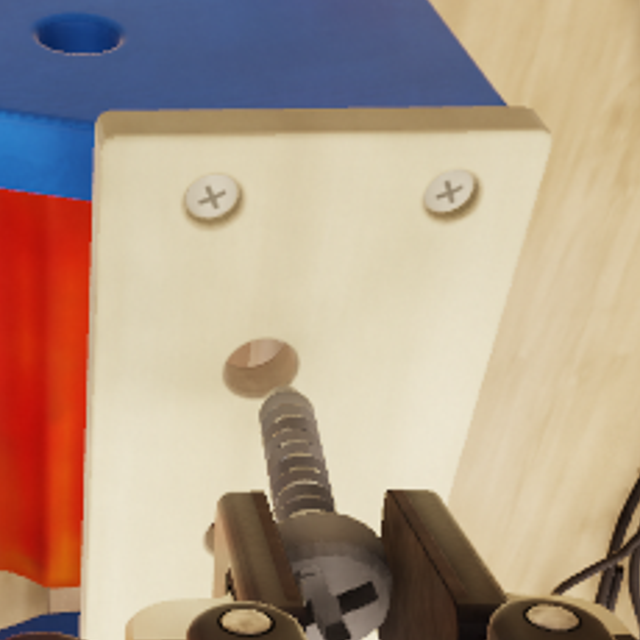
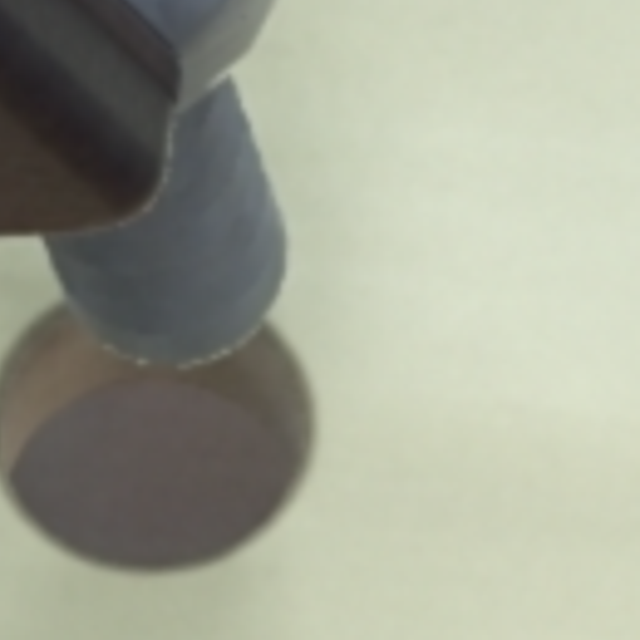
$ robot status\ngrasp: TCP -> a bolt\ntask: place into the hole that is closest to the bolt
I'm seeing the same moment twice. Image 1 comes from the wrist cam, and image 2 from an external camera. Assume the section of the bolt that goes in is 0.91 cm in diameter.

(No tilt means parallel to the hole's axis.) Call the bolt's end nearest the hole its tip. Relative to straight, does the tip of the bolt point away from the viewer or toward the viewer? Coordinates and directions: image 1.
away
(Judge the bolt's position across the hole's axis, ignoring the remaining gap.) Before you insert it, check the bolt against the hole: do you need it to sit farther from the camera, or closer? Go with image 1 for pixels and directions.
Closer
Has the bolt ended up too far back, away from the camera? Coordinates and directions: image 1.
Yes
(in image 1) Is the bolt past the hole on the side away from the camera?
Yes
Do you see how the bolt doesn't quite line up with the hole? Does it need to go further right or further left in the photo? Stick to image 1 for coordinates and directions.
It needs to go further left.
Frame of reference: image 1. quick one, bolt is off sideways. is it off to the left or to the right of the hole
to the right
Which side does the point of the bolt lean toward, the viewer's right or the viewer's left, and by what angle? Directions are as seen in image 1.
The viewer's right, 5°
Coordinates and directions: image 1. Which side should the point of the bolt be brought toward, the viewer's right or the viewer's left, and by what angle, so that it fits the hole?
The viewer's left, 5°
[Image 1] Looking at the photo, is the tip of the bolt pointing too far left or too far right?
It's pointing too far right.
